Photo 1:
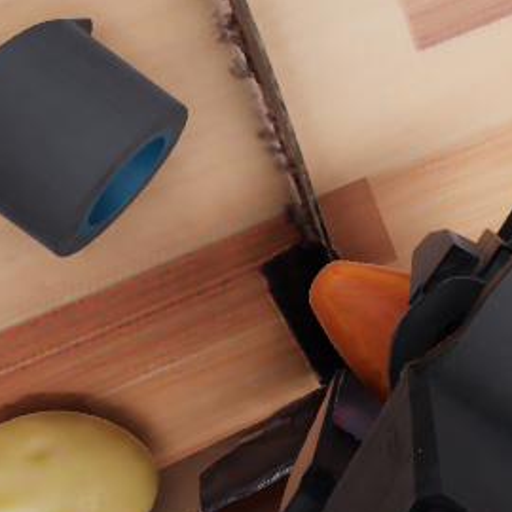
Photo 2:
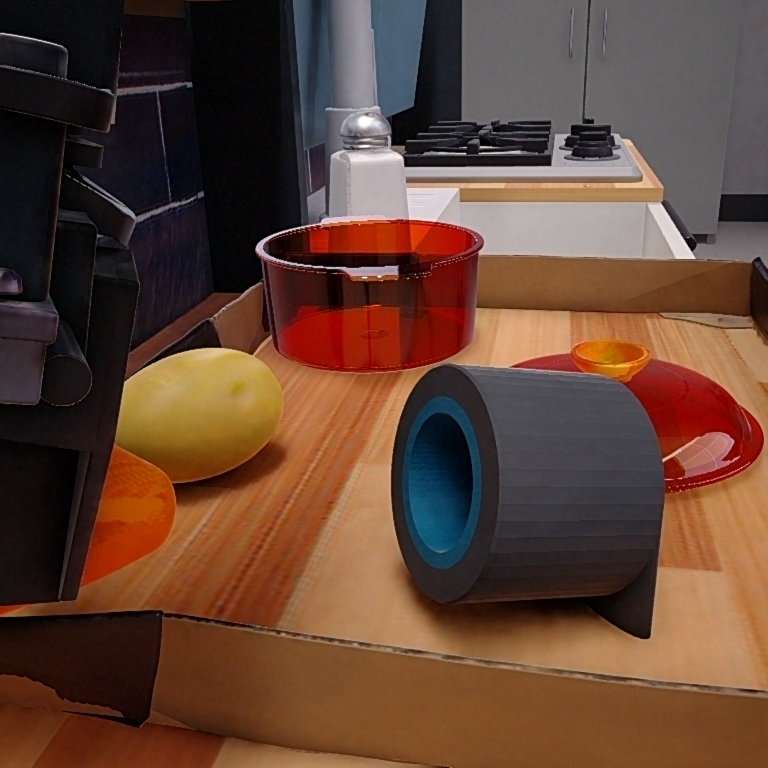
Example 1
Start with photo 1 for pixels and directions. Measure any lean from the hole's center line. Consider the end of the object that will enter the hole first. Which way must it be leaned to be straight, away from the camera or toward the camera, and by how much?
Toward the camera, 3°

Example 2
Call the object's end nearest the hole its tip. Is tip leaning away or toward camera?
away

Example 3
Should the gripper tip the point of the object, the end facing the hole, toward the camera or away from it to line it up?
Toward the camera

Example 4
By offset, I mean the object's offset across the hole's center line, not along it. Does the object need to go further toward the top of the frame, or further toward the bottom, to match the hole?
Further toward the bottom

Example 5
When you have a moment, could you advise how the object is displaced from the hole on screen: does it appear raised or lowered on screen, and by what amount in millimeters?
Raised, 8.0 mm

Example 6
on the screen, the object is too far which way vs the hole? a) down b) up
b

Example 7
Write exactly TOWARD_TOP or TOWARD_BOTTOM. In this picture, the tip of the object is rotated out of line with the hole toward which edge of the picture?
TOWARD_BOTTOM

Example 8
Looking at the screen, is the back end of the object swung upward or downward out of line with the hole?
upward
